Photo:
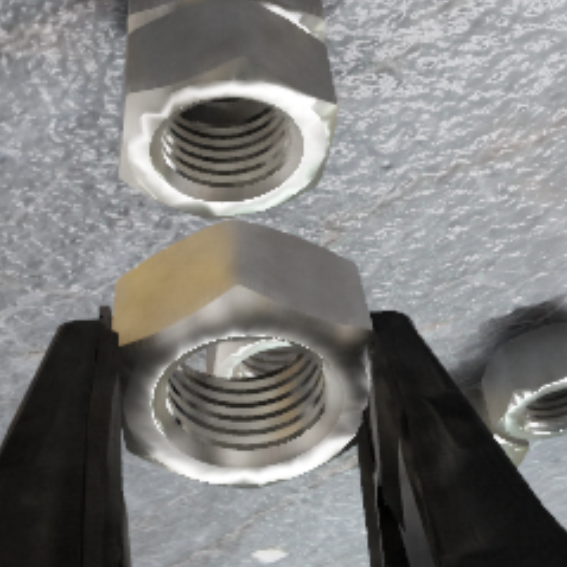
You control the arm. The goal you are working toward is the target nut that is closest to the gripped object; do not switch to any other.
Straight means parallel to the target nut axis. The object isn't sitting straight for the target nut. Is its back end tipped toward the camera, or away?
Toward

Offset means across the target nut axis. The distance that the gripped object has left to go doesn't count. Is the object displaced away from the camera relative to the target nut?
Yes

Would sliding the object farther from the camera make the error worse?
Yes

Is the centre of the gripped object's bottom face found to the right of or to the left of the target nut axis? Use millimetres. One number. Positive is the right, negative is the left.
0

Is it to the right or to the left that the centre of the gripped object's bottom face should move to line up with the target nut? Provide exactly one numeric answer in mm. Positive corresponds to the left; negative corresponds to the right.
0

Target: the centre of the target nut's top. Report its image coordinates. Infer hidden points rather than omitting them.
x=225, y=152

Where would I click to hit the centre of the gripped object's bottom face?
x=239, y=318

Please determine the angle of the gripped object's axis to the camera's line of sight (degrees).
40

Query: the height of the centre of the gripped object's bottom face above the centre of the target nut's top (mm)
21

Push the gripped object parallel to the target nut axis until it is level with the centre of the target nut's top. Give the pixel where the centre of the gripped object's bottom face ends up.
x=228, y=170
